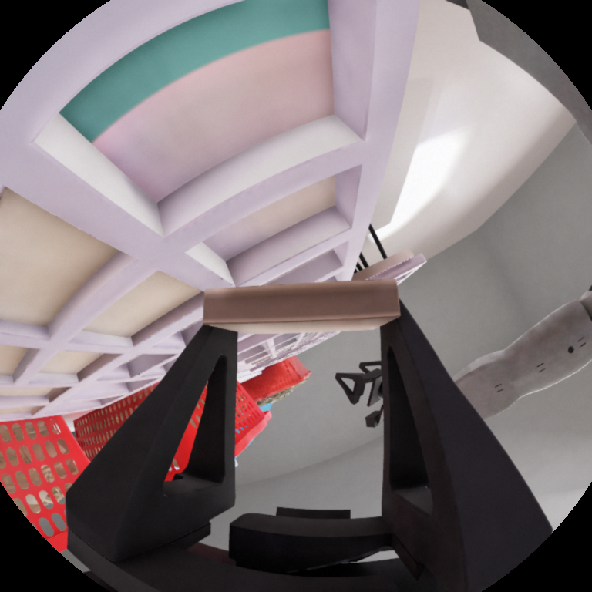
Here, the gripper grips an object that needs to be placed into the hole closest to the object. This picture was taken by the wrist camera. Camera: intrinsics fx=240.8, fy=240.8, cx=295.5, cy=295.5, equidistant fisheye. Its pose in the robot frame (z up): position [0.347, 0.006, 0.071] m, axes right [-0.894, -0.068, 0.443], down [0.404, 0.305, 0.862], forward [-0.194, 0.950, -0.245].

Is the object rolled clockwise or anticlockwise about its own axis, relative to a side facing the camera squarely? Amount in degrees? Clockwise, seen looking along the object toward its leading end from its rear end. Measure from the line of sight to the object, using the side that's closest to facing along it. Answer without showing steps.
6° anticlockwise
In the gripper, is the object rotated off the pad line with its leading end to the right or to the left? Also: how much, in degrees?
1° left
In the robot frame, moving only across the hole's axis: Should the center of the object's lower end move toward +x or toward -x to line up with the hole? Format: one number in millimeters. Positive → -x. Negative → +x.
3
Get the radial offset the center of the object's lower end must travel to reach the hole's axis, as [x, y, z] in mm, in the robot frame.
[-3.5, -4.5, 0.0]
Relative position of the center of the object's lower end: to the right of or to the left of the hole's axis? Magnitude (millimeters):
4 mm left
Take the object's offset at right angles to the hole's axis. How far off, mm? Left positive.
4 mm
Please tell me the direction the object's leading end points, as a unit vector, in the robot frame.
[-0.42, -0.08, -0.90]
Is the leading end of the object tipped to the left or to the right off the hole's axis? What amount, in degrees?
25° right
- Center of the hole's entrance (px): (285, 235)
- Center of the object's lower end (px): (303, 298)
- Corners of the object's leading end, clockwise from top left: (203, 288), (397, 278), (372, 305), (247, 310)
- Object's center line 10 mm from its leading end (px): (304, 328)
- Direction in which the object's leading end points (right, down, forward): [-0.02, -0.97, 0.22]
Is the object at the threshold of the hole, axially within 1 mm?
No
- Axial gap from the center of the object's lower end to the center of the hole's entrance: 22 mm
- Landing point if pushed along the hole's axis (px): (275, 245)
